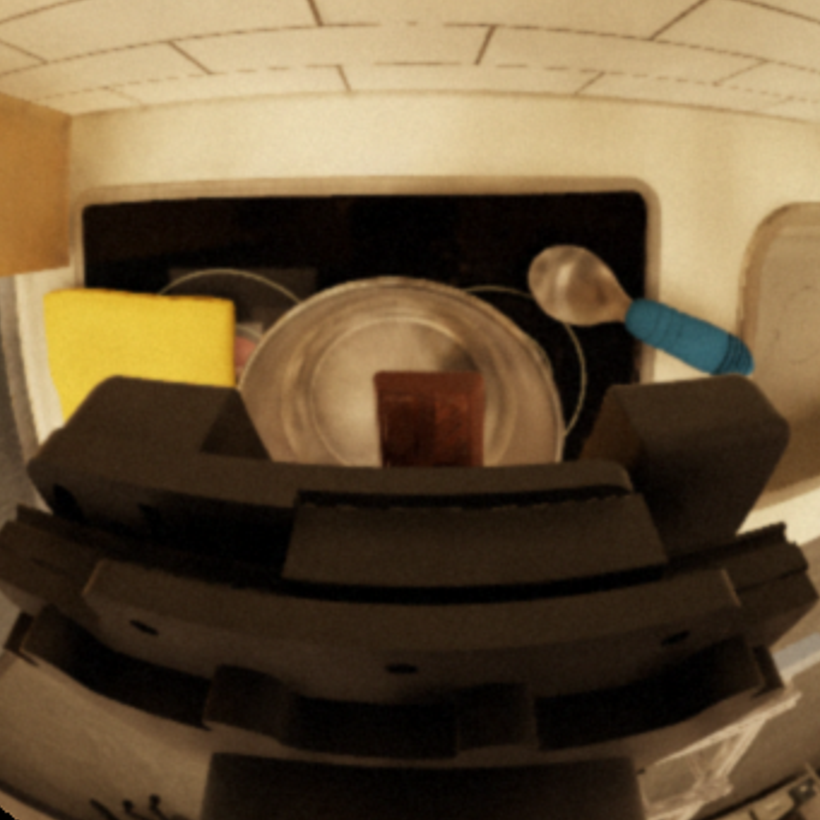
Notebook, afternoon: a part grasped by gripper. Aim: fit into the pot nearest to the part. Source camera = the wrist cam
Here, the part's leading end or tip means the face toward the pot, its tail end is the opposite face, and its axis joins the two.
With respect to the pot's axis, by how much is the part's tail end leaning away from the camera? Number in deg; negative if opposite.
2
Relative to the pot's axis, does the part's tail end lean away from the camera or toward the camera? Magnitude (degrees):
Away, 2°
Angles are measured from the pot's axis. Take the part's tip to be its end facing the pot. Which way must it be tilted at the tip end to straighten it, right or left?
left
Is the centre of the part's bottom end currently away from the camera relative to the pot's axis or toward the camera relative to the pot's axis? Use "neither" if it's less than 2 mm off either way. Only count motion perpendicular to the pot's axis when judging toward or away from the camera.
Away
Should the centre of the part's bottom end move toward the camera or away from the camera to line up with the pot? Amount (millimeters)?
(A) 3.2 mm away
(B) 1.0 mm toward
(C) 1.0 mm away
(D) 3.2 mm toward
D
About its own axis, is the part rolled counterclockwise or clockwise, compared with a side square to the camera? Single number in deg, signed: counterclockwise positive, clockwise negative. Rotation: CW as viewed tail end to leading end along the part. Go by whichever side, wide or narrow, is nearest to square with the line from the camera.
11
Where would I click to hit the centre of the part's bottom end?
(431, 469)
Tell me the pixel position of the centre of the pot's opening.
(396, 451)
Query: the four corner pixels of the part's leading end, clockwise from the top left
(372, 369), (484, 370), (482, 550), (386, 547)
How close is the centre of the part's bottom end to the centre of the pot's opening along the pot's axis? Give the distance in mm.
7.9 mm
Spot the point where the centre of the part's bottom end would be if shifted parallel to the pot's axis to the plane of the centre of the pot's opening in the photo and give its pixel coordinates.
(430, 458)
